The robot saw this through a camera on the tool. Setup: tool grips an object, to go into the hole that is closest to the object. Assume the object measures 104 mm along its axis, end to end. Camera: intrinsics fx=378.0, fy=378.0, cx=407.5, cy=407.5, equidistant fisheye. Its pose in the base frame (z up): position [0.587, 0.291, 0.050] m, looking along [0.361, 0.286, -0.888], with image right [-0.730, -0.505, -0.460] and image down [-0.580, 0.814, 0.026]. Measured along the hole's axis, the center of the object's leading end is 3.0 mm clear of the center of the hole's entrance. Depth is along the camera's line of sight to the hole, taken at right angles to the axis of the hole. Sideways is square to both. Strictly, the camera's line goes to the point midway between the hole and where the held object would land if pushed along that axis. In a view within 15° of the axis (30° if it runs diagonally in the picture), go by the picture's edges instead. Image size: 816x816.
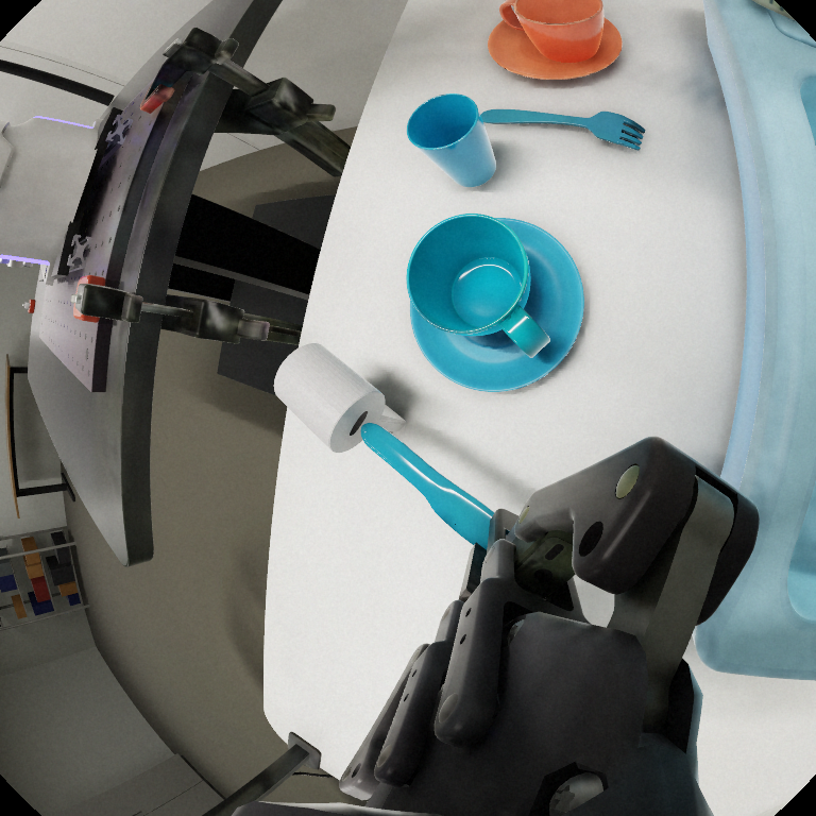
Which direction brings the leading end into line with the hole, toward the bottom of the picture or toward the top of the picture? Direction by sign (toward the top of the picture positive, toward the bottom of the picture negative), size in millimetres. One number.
-0.1

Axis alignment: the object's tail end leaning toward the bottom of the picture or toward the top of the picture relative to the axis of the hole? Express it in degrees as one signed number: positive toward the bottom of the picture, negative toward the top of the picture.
-1.0

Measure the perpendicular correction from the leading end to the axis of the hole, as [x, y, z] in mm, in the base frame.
[0.0, 0.3, -0.3]

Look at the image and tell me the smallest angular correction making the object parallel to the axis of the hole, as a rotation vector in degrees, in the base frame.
[0, -6, -4]

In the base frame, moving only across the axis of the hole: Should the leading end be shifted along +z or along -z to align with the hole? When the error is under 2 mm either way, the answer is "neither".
neither

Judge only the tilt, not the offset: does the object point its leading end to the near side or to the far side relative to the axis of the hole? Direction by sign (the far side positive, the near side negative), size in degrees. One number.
6.6

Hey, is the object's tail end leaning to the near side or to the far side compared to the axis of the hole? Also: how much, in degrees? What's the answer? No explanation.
Near side, 6.6 deg
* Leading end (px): x=362, y=426
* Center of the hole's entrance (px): x=358, y=423
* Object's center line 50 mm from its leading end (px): x=440, y=491
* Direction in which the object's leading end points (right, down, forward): [-0.71, -0.53, 0.46]
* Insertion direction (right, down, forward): [-0.73, -0.58, 0.36]
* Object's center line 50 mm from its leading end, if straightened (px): x=441, y=494
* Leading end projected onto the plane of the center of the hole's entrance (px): x=358, y=423
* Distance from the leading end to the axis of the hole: 0.4 mm
